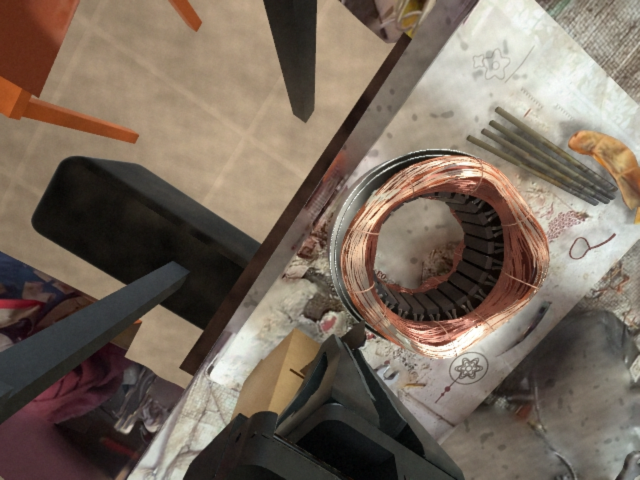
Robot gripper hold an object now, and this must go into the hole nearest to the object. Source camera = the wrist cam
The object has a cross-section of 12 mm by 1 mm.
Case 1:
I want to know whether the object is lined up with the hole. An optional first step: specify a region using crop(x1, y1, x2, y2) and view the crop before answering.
crop(240, 340, 340, 440)
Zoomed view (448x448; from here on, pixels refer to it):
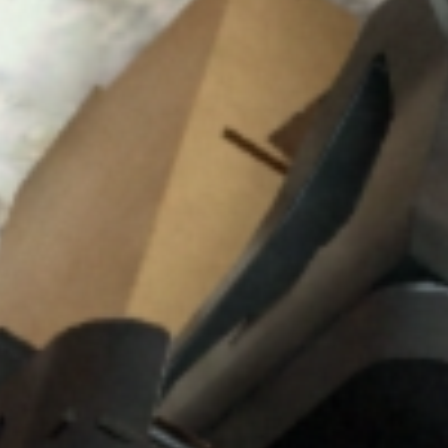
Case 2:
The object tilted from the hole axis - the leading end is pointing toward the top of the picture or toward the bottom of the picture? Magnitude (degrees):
0°
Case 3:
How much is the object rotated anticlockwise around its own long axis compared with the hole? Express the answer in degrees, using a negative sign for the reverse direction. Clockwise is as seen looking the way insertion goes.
-9
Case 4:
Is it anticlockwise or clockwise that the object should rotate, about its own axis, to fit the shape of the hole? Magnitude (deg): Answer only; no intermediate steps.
9° anticlockwise
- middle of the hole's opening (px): [258, 153]
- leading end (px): [297, 163]
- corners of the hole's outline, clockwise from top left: [225, 124], [293, 169], [290, 181], [221, 136]
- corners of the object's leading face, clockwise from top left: [268, 135], [329, 186], [327, 192], [266, 140]
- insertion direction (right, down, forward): [-0.59, 0.69, 0.41]
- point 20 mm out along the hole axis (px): [333, 86]
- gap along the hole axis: 6 mm
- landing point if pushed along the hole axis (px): [276, 182]
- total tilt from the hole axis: 1°
